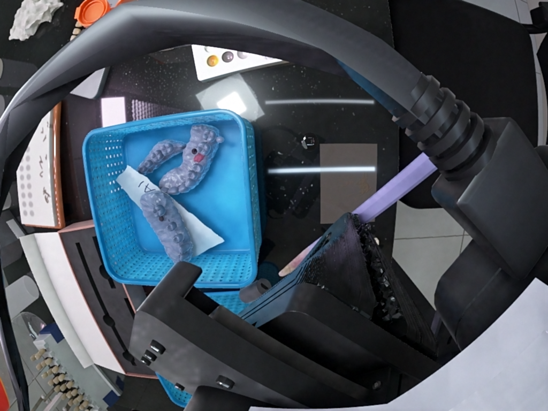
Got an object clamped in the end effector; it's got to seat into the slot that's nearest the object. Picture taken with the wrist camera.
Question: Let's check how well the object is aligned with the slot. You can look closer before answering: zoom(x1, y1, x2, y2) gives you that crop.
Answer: zoom(210, 240, 310, 340)
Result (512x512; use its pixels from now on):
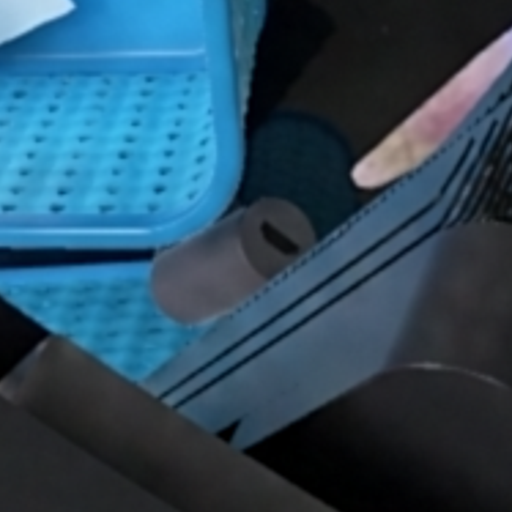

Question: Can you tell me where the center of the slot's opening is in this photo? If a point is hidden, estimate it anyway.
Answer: (278, 240)

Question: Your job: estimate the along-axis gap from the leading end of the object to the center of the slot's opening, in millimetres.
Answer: 22.8 mm

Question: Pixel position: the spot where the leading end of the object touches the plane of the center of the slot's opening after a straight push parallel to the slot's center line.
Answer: (275, 226)

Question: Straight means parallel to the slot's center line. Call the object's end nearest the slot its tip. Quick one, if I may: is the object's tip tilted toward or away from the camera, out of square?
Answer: Away

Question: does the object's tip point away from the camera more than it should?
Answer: yes

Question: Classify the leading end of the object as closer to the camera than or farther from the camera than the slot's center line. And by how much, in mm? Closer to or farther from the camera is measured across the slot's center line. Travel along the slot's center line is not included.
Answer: Farther, 0.8 mm

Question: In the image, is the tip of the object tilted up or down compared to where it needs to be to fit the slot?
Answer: down

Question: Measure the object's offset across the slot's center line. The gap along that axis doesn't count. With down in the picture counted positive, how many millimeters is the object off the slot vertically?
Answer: -2.2 mm
